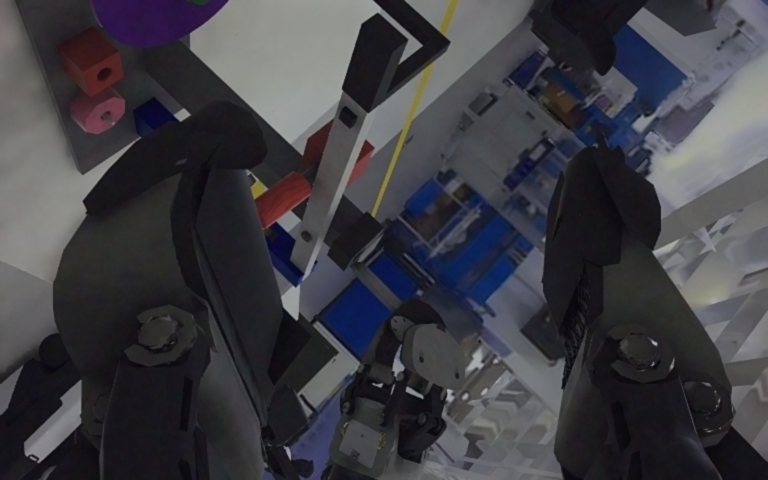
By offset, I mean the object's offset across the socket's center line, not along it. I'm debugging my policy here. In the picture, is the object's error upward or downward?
Downward
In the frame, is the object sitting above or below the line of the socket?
Below
